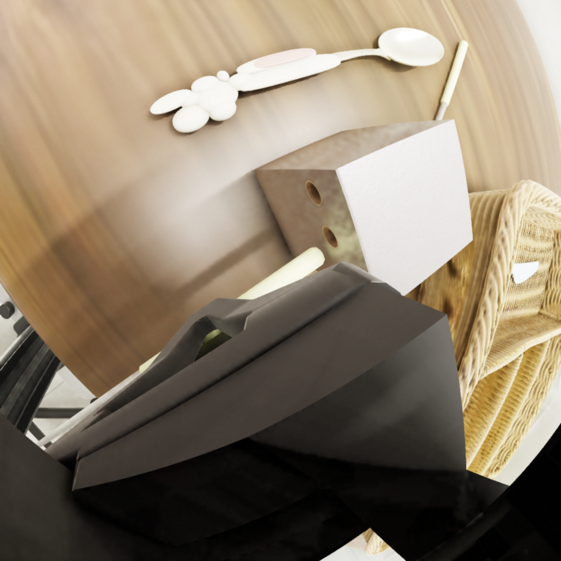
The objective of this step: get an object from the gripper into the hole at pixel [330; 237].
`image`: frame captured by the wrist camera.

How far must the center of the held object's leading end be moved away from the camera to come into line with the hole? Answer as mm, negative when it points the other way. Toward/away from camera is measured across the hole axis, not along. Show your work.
Leading end at [321, 253], hole at [330, 237]
Gap along the axis ≈ 2.9 mm
Pushed straight in, it lands at [327, 249]
Its miss has a component of 8.1 px further from the camera
Scale that way ≈ 1.03 px/mm
Offset = 8.1 / 1.03 = 7.9 mm
Answer: -7.9

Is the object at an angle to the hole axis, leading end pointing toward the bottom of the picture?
No

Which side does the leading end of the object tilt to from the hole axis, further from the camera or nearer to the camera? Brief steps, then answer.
Leading end at [321, 253]
50 mm back along its center line: [204, 332]
If it were straight, that would be at [198, 327]
The difference has a component of 2.2 px further from the camera
At about 0.47 px/mm, that's 2.2 / 0.47 = 4.7 mm
Its back end leans asin(4.7 / 50) = 5° that way, so its leading end points nearer to the camera
Answer: Nearer

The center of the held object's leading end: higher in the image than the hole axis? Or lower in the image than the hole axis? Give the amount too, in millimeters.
3.1 mm lower

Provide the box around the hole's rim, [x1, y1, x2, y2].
[323, 226, 337, 247]

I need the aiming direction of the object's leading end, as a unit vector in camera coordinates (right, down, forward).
[0.83, -0.56, 0.06]

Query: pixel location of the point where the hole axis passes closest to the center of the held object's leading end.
[323, 241]
